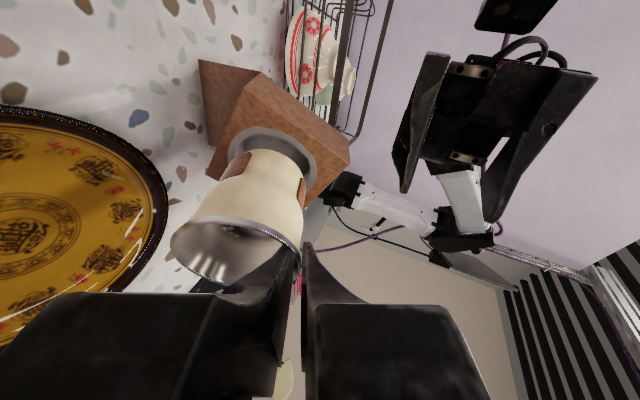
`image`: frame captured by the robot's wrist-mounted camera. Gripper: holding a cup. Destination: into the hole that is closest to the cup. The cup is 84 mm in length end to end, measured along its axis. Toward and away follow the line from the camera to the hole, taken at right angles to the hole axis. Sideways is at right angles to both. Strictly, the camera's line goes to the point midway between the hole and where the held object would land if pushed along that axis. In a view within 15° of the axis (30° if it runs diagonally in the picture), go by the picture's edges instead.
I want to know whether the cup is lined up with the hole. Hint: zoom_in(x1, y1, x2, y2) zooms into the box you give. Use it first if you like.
zoom_in(170, 90, 380, 300)
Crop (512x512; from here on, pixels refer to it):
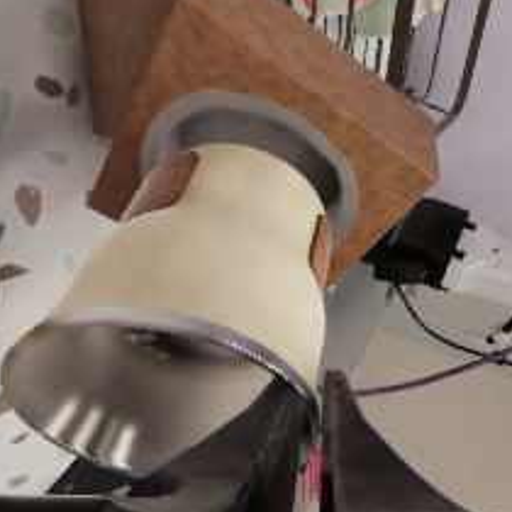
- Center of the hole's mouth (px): (250, 192)
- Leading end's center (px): (241, 218)
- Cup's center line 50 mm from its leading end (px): (204, 320)
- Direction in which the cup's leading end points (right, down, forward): [0.05, -0.68, 0.73]
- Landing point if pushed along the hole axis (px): (248, 200)

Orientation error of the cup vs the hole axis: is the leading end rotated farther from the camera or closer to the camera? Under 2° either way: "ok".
ok

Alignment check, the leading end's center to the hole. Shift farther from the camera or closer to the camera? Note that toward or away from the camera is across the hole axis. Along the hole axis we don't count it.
Closer

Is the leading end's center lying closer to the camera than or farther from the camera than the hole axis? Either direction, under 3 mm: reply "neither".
Farther
